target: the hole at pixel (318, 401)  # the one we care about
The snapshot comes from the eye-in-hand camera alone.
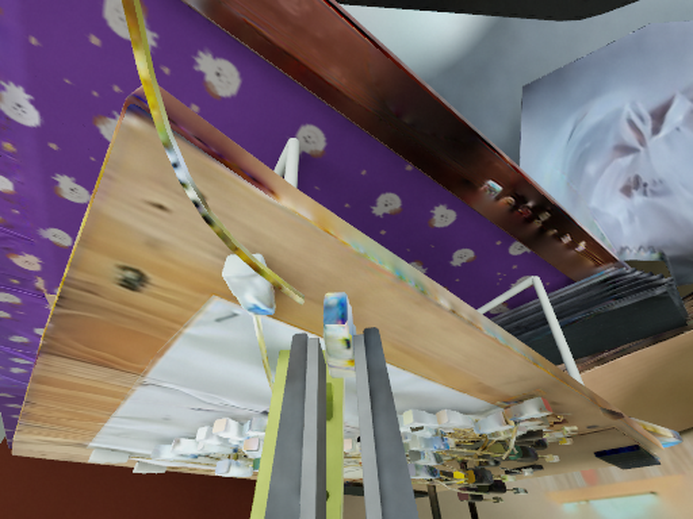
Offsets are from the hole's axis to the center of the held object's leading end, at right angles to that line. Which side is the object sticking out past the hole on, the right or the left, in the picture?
right
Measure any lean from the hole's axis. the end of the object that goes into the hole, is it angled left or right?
right
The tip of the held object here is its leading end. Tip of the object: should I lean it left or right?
Left.
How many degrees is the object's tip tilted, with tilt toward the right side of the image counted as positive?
3°
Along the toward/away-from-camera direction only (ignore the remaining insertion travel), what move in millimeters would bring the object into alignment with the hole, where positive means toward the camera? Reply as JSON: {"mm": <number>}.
{"mm": -4}
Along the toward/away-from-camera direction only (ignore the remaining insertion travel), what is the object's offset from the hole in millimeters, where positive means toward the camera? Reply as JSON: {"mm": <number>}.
{"mm": 4}
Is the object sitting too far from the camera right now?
No
